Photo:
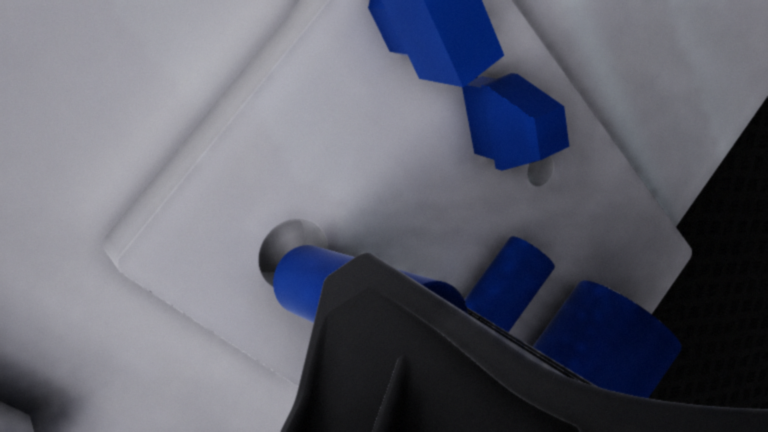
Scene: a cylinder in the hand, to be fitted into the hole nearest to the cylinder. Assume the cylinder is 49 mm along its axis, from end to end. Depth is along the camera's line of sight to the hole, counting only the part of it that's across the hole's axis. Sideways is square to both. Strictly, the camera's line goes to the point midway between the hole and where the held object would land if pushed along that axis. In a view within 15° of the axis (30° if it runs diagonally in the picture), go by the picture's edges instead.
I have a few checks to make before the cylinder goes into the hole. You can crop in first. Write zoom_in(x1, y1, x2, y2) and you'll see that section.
zoom_in(200, 160, 410, 370)
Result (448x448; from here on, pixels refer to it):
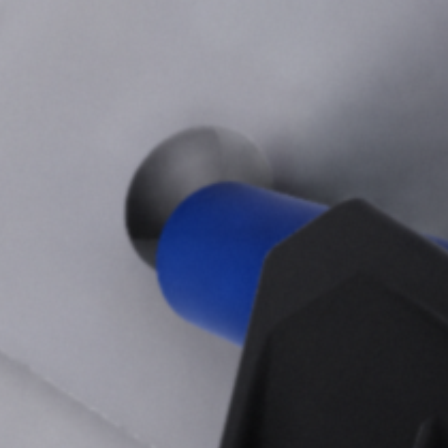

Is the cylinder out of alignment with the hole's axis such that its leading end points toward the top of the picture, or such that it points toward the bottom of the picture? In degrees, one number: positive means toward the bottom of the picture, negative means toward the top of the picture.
8

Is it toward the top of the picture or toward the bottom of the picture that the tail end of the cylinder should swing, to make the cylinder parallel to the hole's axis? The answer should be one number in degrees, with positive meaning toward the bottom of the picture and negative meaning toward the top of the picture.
8

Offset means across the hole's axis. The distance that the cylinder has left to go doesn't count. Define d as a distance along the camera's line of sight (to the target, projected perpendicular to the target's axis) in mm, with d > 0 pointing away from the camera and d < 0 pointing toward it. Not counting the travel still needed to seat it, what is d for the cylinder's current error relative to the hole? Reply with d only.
4

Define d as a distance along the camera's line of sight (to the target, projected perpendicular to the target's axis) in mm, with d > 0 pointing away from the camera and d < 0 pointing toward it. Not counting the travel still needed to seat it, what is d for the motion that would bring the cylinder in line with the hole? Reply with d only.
-4

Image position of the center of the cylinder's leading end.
(222, 255)

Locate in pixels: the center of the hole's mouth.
(201, 203)

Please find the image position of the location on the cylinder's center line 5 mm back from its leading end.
(244, 263)

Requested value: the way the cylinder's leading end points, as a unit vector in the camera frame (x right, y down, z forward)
[-0.54, -0.10, 0.84]

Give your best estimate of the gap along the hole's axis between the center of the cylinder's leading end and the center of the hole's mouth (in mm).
4 mm

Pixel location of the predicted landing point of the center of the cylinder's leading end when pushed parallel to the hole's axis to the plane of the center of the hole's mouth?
(208, 244)
